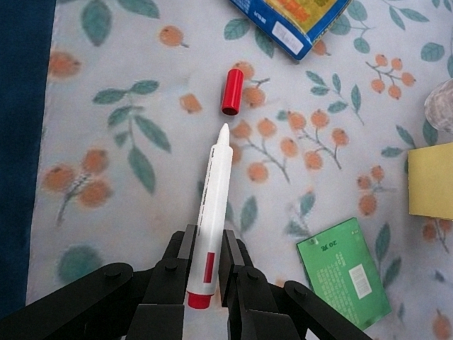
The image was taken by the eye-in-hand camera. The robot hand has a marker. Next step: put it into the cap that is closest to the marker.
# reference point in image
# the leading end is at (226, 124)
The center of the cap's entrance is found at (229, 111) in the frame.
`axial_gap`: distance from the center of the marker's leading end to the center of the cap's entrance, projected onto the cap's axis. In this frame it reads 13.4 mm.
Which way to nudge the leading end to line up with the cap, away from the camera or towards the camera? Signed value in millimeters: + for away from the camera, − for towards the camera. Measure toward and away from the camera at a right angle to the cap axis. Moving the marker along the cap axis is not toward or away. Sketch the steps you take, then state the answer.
Leading end at (226, 124), cap at (229, 111)
Gap along the axis ≈ 13.4 mm
Pushed straight in, it lands at (228, 110)
Its miss has a component of 1.3 px towards the camera
Scale that way ≈ 0.55 px/mm
Offset = 1.3 / 0.55 = 2.4 mm
Answer: 2.4
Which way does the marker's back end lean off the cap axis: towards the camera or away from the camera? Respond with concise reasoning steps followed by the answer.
If it were straight, the marker would be seen about 66° from end-on
It's seen about 51° from end-on
Its back end leans 66 - 51 = 15° towards the camera, so its leading end points away from the camera
Answer: Towards
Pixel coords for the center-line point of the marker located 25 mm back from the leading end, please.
(222, 148)
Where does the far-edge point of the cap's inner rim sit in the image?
(229, 115)
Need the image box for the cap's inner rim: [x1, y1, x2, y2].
[222, 107, 237, 115]
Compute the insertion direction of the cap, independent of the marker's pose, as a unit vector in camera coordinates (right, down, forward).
[0.15, -0.98, 0.14]
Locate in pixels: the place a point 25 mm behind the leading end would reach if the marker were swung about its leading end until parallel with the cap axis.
(221, 151)
